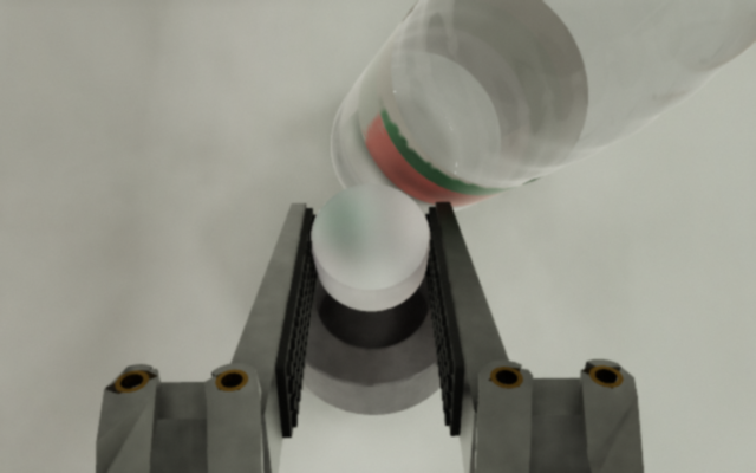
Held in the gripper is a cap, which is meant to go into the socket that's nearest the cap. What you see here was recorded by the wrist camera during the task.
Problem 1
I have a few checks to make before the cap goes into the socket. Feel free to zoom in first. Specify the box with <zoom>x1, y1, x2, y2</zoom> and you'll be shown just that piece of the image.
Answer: <zoom>240, 140, 470, 370</zoom>
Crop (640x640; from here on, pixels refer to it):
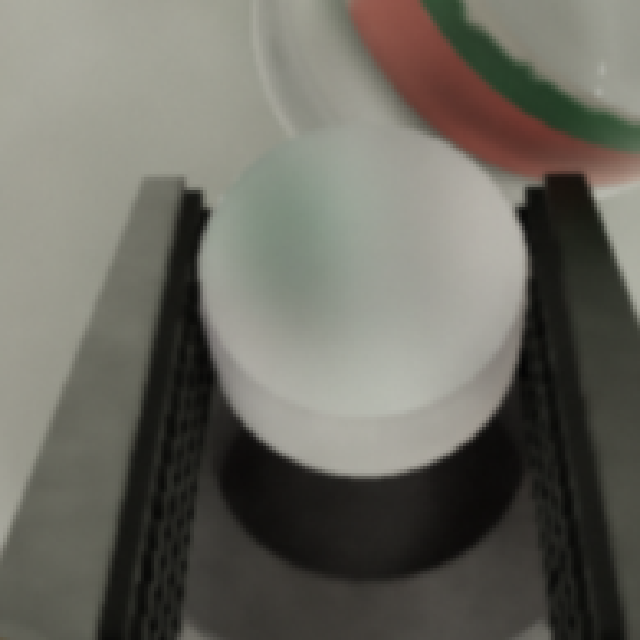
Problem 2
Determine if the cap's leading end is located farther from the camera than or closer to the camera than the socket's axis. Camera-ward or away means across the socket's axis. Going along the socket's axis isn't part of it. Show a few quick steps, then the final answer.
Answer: Leading end at (365, 336), socket at (369, 437)
Gap along the axis ≈ 17.9 mm
Pushed straight in, it lands at (369, 423)
Its miss has a component of 14.3 px farther from the camera
Scale that way ≈ 7.41 px/mm
Offset = 14.3 / 7.41 = 1.9 mm
Final answer: farther
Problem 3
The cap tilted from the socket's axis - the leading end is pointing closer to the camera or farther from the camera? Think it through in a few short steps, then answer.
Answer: If it were straight, the cap would be seen about 34° from end-on
It's seen about 23° from end-on
Its back end leans 34 - 23 = 11° closer to the camera, so its leading end points farther from the camera
Final answer: farther
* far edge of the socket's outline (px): (364, 307)
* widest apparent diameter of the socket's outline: 317 px
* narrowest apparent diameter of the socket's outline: 272 px
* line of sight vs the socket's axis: 31°
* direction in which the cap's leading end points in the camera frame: [0.00, 0.42, 0.91]
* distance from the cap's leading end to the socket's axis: 1.9 mm
